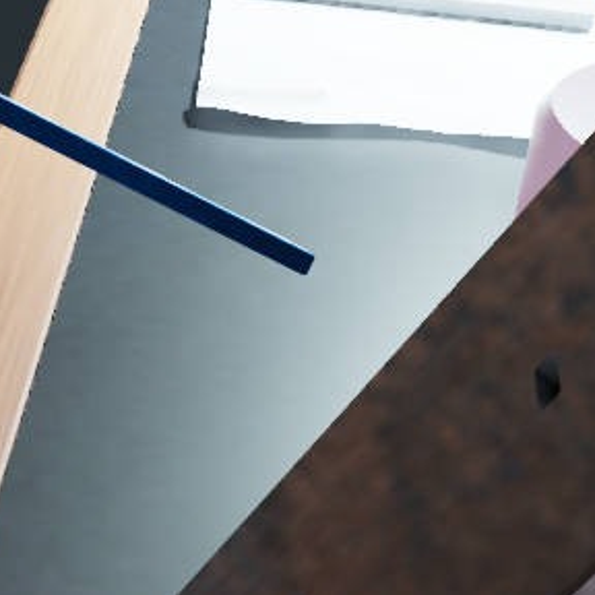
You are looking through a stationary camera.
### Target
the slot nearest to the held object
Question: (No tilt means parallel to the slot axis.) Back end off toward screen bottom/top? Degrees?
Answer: Toward screen bottom, 6°

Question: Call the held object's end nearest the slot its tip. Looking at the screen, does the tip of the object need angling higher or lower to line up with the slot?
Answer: Lower

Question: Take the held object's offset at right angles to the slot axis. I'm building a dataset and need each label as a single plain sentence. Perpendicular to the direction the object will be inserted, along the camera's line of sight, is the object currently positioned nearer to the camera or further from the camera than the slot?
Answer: It is positioned further from the camera.

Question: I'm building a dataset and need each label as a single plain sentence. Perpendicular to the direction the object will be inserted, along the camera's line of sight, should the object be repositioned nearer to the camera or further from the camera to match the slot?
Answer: It should be repositioned nearer to the camera.

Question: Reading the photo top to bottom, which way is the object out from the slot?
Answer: Toward the bottom

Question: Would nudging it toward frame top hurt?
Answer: No
